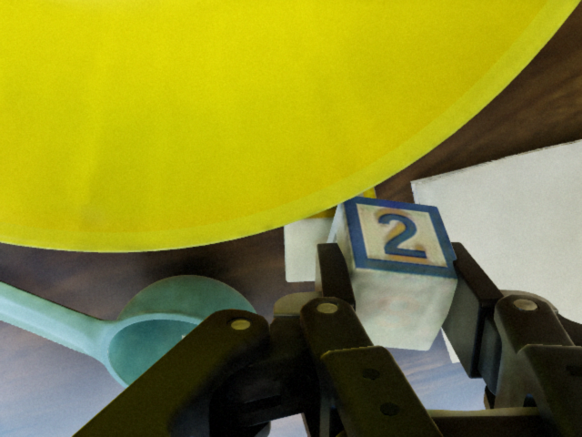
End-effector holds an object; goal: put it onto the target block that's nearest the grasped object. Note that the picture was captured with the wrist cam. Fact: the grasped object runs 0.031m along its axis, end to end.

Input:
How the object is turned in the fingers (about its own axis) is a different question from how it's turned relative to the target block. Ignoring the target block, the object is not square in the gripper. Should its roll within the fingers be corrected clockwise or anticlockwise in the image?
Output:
Anticlockwise
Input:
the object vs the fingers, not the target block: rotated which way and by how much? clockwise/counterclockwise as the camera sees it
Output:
clockwise, 9°
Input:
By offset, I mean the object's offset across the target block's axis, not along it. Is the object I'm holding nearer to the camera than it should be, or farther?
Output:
It's nearer than it should be.
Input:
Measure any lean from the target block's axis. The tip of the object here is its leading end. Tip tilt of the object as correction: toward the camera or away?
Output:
As correction, the tip should be tilted 3° toward the camera.
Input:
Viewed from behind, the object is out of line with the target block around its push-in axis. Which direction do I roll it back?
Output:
Counterclockwise
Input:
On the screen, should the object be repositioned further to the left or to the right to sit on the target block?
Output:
It should be repositioned further to the left.
